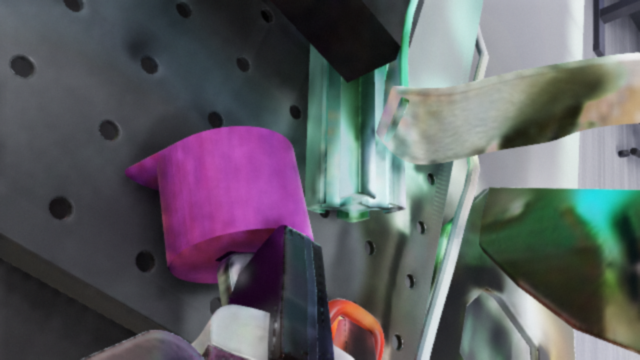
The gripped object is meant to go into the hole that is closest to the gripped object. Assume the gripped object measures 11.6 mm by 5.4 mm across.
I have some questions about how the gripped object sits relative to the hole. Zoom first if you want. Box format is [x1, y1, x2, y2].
[160, 180, 280, 300]
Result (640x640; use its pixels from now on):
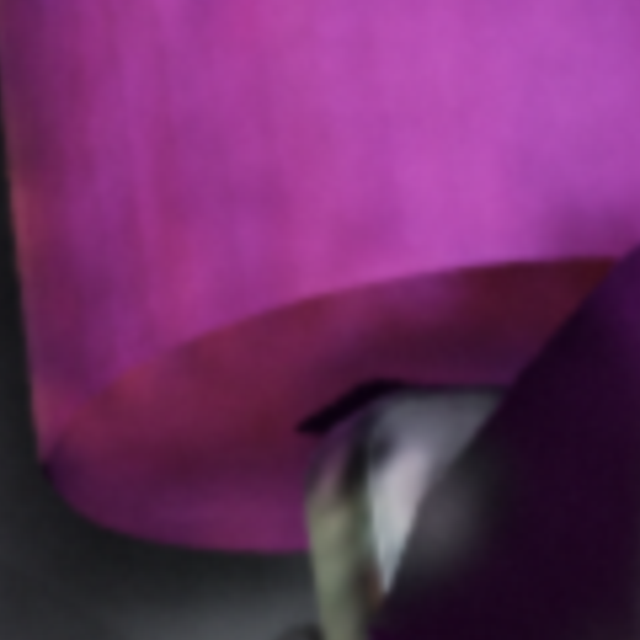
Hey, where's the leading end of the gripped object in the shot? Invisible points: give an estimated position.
(431, 397)
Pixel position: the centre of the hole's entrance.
(441, 417)
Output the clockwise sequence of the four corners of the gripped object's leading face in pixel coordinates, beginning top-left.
(302, 418), (359, 382), (558, 376), (498, 412)
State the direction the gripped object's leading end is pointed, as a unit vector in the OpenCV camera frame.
[-0.20, -0.92, 0.33]
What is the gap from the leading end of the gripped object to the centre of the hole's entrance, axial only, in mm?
1.2
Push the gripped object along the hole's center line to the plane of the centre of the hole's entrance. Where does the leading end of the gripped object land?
(427, 372)
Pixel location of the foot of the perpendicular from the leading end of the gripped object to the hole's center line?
(445, 441)
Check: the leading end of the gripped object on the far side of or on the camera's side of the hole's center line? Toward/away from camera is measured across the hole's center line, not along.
camera's side
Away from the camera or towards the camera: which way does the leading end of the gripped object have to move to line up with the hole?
away
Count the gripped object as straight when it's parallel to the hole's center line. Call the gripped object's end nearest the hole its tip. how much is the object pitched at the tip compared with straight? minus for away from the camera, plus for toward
+6°
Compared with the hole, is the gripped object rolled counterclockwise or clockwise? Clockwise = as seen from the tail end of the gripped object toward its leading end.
counterclockwise
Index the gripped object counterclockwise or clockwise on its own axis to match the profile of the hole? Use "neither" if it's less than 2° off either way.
clockwise
